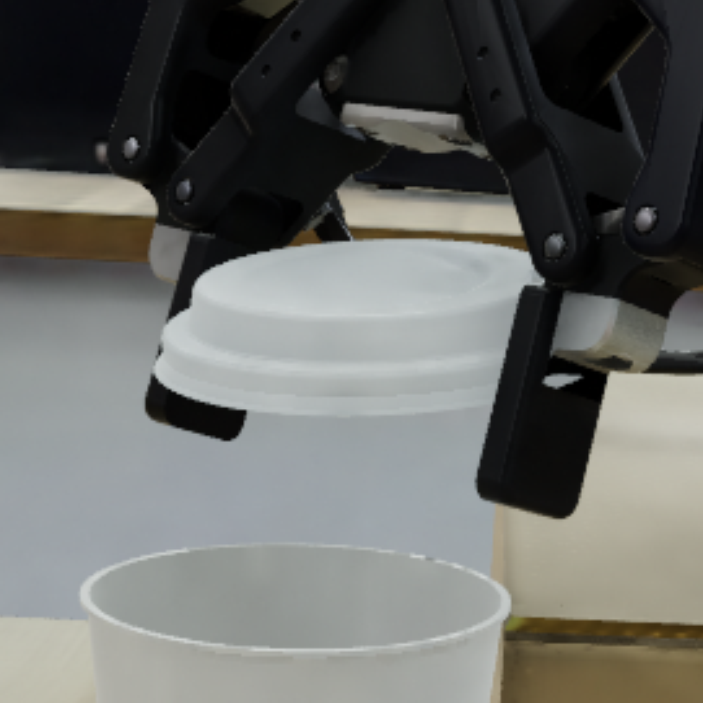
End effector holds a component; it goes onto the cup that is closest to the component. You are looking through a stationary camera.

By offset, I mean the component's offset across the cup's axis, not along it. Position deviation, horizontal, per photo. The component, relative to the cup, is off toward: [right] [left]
Right

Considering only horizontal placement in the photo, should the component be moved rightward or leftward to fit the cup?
It should be moved leftward.

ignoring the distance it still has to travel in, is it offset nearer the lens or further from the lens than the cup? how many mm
further from the lens, 24.3 mm

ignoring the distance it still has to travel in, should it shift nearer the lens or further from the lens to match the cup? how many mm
nearer the lens, 24.3 mm

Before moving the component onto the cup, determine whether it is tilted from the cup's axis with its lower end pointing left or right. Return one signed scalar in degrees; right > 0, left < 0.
4.4

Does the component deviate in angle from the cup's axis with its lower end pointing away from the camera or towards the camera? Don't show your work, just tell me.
away

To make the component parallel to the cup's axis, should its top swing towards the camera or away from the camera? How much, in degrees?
away, 4.8 degrees

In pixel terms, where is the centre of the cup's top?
(297, 592)

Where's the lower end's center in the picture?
(380, 356)

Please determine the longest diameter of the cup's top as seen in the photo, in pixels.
432 px

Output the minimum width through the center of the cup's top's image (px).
108 px

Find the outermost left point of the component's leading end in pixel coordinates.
(154, 365)

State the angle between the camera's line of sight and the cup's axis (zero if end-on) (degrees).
75.5 degrees

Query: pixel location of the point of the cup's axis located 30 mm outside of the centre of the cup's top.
(302, 428)

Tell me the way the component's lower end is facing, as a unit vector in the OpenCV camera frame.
[0.01, 0.96, 0.26]

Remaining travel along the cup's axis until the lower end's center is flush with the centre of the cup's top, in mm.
39.4 mm

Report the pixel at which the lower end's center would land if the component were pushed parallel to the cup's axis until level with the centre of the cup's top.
(373, 562)

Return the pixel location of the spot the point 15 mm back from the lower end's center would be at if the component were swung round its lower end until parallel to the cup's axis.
(383, 276)
